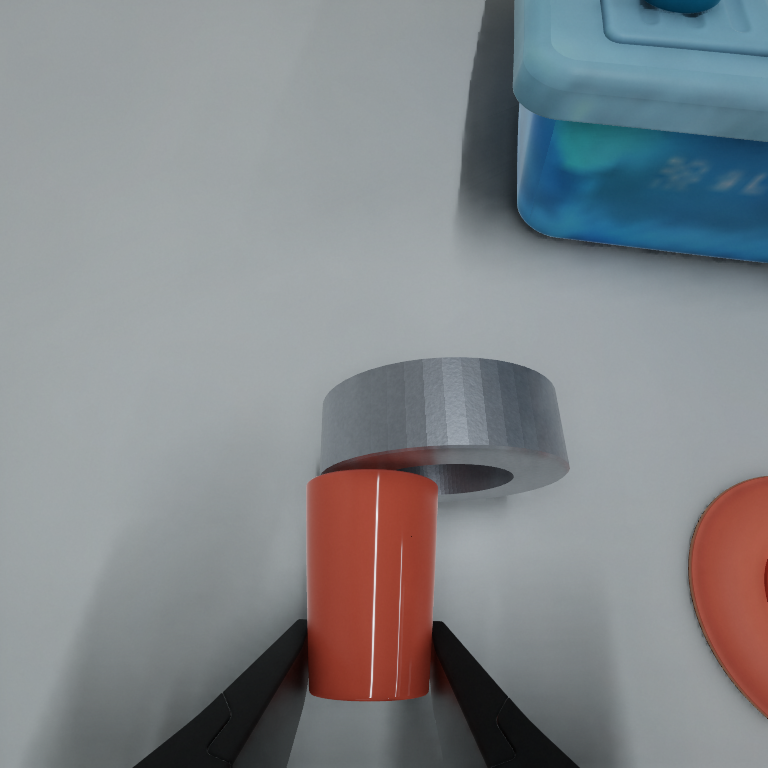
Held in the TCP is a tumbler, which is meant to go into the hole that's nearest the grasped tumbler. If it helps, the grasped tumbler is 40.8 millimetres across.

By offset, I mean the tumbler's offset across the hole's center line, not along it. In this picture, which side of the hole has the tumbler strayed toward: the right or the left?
It has strayed toward the left.
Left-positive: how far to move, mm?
-22 mm
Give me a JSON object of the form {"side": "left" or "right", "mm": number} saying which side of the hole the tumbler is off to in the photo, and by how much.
{"side": "left", "mm": 22}
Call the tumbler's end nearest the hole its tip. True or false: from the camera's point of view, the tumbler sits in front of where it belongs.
True
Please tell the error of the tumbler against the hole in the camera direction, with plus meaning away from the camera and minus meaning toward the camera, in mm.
-6 mm
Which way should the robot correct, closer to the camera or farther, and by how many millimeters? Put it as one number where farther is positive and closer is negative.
+6 mm
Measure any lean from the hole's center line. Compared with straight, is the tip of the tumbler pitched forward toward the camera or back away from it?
The tip is pitched back away from the camera.
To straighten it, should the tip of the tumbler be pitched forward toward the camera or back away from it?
The tip should be pitched forward toward the camera.
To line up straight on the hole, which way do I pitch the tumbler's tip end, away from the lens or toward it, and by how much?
Toward the lens, 3.7°
